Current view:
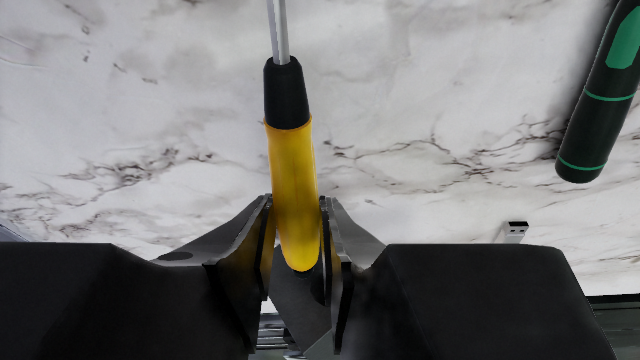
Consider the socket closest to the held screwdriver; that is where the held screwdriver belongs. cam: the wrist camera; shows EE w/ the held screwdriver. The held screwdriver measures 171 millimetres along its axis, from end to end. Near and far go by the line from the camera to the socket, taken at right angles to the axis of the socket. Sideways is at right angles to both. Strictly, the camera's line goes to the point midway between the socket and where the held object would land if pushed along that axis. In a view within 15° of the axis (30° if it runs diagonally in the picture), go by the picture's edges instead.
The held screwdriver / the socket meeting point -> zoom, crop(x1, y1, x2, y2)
crop(190, 170, 380, 360)
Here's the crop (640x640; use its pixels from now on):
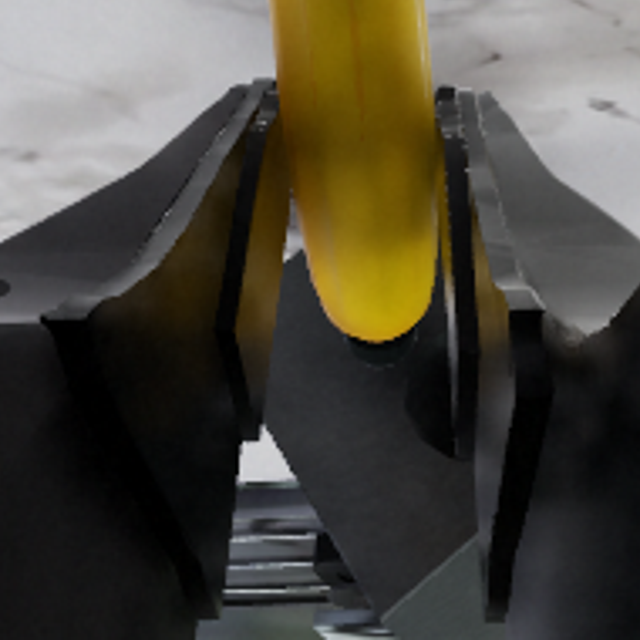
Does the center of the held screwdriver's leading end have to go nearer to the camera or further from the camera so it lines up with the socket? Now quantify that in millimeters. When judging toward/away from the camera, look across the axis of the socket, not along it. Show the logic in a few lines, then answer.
Leading end at [382, 344], socket at [473, 386]
Gap along the axis ≈ 3.2 mm
Pushed straight in, it lands at [388, 353]
Its miss has a component of 77.7 px further from the camera
Scale that way ≈ 5.32 px/mm
Offset = 77.7 / 5.32 = 14.6 mm
Answer: 14.6 mm nearer
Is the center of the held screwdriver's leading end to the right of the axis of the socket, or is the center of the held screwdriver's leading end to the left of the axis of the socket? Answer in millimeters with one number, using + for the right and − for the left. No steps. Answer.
-8.5
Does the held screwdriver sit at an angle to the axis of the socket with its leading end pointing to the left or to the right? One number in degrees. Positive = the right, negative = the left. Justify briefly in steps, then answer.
Leading end at [382, 344]
50 mm back along its center line: [362, 155]
If it were straight, that would be at [260, 173]
The difference has a component of 95.1 px to the right
At about 7.5 px/mm, that's 95.1 / 7.5 = 12.7 mm
Its back end leans asin(12.7 / 50) = 15° that way, so its leading end points to the left
Answer: -15
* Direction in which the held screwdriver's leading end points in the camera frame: [0.02, 0.71, 0.70]
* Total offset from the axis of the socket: 16.9 mm
